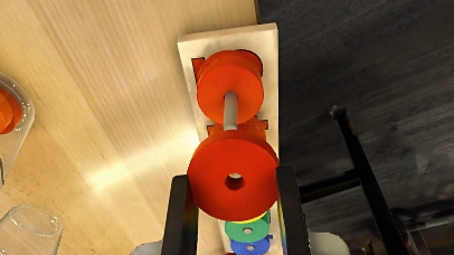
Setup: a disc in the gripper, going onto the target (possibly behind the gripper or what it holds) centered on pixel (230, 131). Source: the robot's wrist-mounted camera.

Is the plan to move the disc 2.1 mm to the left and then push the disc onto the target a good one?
No. Swing the disc's rear end 2° to the right and 15° further from the camera, pivoting on its leading end. Then make that move, and push it straight on.
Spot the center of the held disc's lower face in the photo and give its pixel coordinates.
[234, 171]
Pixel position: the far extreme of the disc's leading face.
[233, 208]
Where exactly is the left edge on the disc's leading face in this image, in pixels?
[190, 169]
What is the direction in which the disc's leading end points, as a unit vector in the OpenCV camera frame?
[0.09, -0.49, 0.87]
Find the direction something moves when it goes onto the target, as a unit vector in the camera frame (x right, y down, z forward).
[0.05, -0.70, 0.71]
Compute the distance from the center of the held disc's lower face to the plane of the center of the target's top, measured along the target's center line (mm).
27.8
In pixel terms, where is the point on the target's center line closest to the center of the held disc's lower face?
[229, 171]
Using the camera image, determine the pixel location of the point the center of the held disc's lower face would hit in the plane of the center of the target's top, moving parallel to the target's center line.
[234, 131]
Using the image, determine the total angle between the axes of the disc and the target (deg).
15
